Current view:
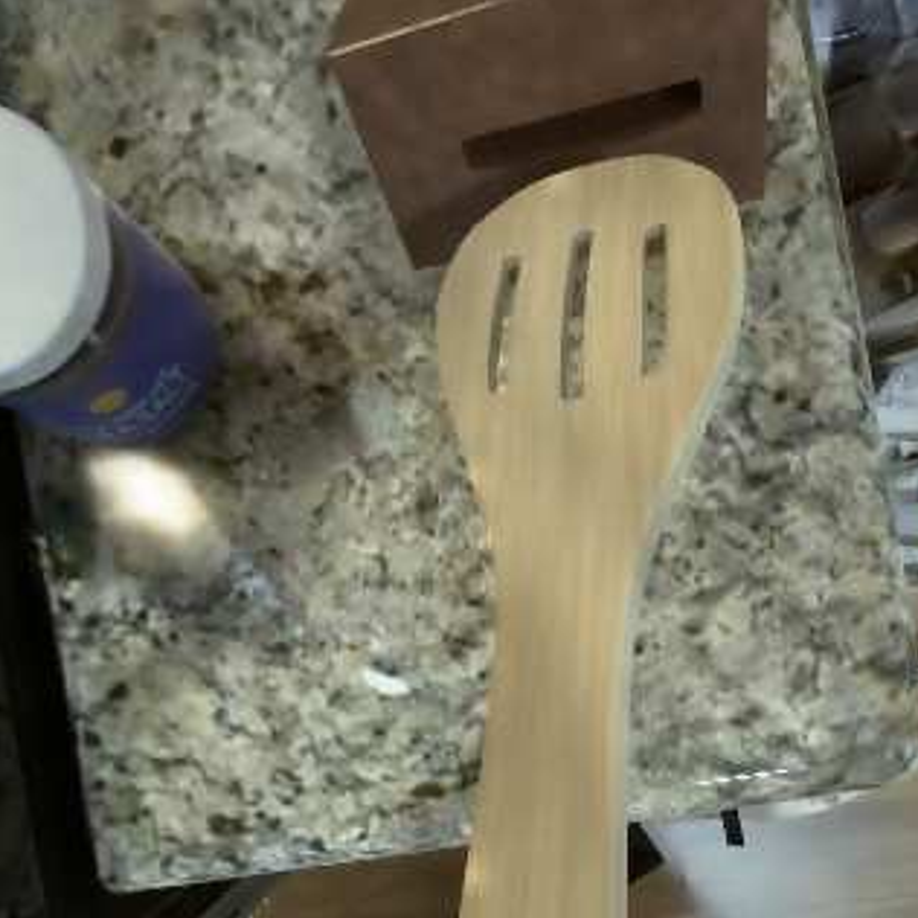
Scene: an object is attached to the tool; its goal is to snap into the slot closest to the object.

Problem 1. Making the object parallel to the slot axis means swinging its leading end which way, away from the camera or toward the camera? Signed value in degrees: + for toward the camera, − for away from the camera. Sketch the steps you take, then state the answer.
Leading end at (595, 174)
50 mm back along its center line: (583, 321)
If it were straight, that would be at (584, 338)
The difference has a component of 16.5 px toward the camera
At about 4.26 px/mm, that's 16.5 / 4.26 = 3.9 mm
Its back end leans asin(3.9 / 50) = 4° that way, so its leading end points away from the camera
So: 4
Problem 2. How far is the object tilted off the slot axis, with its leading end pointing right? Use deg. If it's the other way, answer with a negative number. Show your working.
Leading end at (595, 174)
50 mm back along its center line: (583, 321)
If it were straight, that would be at (584, 338)
The difference has a component of 2.1 px left
At about 5.36 px/mm, that's 2.1 / 5.36 = 0.4 mm
Its back end leans asin(0.4 / 50) = 0° that way
So: 0
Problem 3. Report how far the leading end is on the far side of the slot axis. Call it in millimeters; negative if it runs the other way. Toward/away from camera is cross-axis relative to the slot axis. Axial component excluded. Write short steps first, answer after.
Leading end at (595, 174), slot at (578, 133)
Gap along the axis ≈ 22.7 mm
Pushed straight in, it lands at (599, 112)
Its miss has a component of 20.2 px toward the camera
Scale that way ≈ 4.41 px/mm
Offset = 20.2 / 4.41 = 4.6 mm
So: -4.6
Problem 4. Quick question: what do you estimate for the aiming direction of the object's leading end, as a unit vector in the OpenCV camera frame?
[0.14, -0.85, 0.51]
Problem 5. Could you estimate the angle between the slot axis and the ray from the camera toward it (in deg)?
31°
